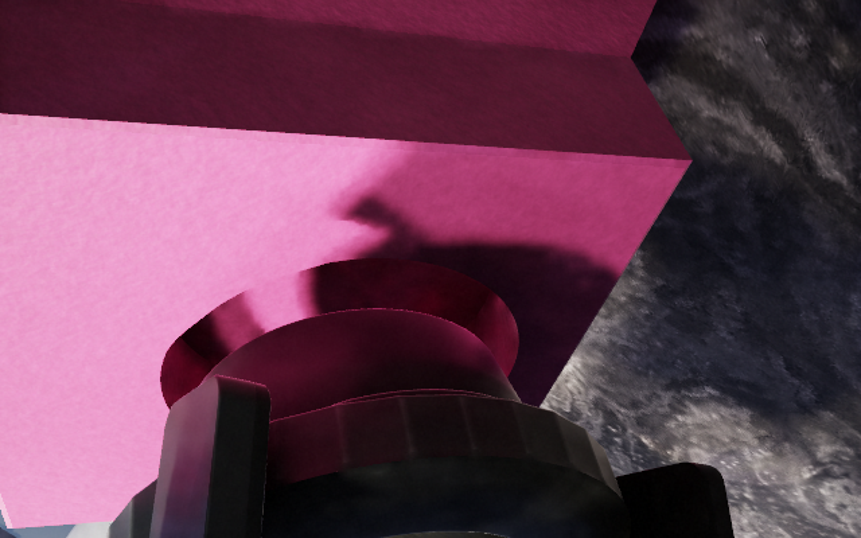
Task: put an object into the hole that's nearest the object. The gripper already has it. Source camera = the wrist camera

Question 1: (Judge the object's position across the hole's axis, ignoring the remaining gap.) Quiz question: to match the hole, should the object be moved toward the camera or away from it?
Toward it
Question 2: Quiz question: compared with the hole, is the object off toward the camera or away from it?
Away from it
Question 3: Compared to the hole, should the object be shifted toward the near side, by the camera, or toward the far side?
Toward the near side, 3.1 mm.
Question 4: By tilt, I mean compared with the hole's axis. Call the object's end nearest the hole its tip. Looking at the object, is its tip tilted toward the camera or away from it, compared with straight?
away
